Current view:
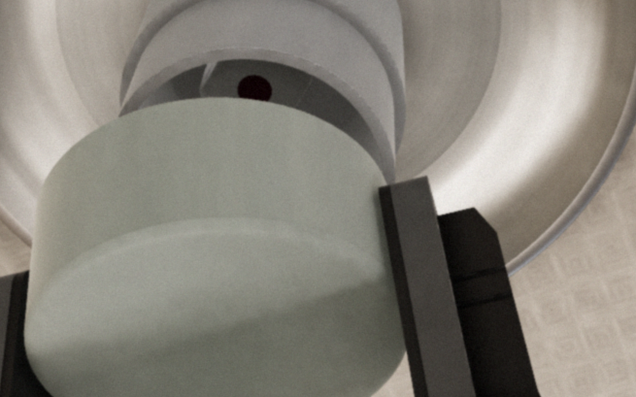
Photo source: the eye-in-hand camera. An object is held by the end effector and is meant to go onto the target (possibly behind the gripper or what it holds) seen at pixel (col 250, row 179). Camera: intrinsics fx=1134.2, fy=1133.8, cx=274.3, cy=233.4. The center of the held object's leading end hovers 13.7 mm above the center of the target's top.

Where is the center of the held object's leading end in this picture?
(215, 226)

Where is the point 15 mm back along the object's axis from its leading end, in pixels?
(218, 309)

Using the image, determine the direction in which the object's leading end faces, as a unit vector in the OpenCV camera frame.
[-0.07, -0.76, 0.64]

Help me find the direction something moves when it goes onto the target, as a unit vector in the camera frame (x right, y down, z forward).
[0.07, -0.57, 0.82]

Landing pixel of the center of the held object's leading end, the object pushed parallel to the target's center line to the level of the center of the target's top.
(225, 176)

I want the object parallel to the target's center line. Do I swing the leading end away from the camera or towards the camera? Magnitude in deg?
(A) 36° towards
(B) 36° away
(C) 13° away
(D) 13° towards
C

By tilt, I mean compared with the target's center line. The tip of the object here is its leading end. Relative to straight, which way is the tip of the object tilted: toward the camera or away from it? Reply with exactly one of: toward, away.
toward

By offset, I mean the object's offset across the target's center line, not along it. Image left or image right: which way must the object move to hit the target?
Image right

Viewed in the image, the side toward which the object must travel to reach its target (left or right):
Right

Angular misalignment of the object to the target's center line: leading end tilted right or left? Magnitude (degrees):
10° left

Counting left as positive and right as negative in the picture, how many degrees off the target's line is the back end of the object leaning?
-10°
